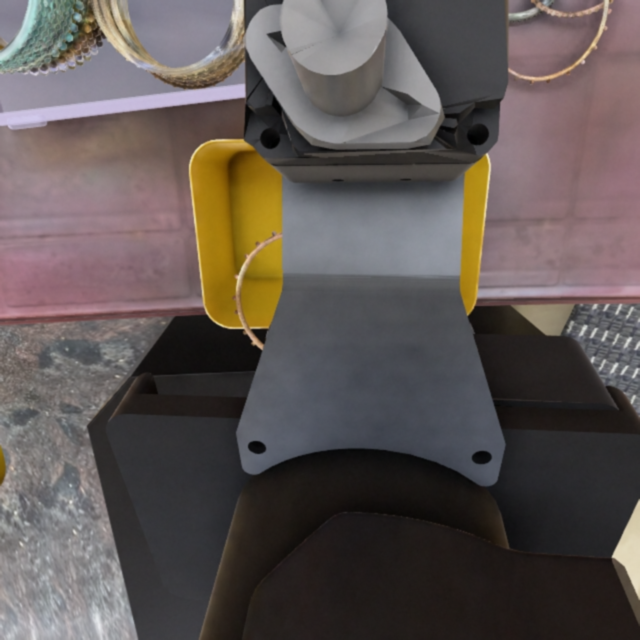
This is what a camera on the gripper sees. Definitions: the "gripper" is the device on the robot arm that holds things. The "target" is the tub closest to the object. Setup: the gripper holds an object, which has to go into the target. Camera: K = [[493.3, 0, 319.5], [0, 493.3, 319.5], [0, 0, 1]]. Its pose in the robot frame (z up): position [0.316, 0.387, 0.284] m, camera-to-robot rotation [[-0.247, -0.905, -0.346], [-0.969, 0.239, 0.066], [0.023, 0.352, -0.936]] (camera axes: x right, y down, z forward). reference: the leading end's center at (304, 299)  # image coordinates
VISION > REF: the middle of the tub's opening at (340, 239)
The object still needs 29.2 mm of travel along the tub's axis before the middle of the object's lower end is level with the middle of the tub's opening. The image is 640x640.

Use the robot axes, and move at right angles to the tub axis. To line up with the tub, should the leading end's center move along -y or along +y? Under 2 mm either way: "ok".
-y
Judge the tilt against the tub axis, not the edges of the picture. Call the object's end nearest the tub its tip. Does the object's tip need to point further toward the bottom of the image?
No
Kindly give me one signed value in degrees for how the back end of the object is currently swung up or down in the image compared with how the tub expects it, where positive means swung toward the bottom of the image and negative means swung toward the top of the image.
-7°
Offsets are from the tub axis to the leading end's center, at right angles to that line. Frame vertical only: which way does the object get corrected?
Toward the top
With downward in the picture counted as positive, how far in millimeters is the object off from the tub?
+18.2 mm
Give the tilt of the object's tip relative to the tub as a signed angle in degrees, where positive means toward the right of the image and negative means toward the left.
+9°
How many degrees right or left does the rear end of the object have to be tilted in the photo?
9° right.
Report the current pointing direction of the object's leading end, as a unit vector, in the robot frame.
[-0.15, -0.12, -0.98]
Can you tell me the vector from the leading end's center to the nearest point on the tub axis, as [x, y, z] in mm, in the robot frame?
[13.7, -20.0, 0.0]
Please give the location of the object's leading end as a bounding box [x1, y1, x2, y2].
[233, 225, 376, 367]
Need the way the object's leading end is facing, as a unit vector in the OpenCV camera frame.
[0.13, -0.24, 0.96]
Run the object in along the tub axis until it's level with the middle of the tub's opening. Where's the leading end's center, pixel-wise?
(304, 279)
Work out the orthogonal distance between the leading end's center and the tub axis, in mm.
24.2
